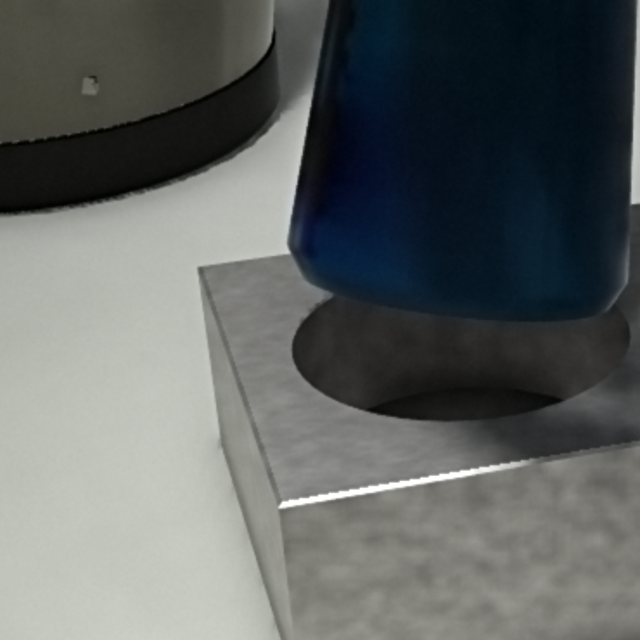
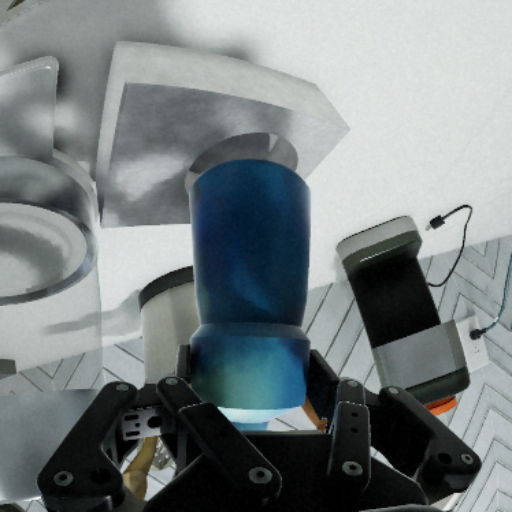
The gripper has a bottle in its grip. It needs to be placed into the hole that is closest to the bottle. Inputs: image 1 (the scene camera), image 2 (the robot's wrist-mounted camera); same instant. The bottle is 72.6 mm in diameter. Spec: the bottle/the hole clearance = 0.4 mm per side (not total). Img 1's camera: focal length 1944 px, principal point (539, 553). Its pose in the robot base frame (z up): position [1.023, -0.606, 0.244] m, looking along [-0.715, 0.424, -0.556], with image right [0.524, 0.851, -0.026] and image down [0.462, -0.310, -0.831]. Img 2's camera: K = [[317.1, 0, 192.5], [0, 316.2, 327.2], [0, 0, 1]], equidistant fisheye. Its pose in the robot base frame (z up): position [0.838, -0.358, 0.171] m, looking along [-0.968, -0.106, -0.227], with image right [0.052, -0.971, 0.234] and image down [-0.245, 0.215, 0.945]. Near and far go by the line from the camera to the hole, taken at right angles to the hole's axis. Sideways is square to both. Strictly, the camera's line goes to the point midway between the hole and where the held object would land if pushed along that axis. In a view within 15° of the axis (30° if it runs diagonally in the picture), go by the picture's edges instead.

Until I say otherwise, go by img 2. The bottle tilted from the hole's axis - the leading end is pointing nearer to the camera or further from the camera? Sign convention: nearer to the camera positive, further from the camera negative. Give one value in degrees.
1.8
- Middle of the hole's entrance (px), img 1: (461, 337)
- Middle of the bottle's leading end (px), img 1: (455, 286)
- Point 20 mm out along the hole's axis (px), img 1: (456, 252)
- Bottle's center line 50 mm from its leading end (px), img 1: (480, 46)
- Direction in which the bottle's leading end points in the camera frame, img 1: [-0.12, 0.94, 0.31]
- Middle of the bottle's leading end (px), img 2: (250, 190)
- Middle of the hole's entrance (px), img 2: (243, 175)
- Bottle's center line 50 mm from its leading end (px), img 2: (251, 268)
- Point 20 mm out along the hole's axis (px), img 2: (253, 200)
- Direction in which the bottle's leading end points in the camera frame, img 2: [0.04, -0.99, 0.09]
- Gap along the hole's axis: 12.2 mm
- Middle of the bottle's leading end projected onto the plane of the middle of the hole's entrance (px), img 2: (243, 175)
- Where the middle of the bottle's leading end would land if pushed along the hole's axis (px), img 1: (458, 337)

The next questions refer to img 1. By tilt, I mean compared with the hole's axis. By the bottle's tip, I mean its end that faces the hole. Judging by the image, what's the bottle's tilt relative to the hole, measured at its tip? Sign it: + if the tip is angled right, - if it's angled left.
-9.0°

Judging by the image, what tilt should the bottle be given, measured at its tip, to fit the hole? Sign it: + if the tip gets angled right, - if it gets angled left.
9.0°
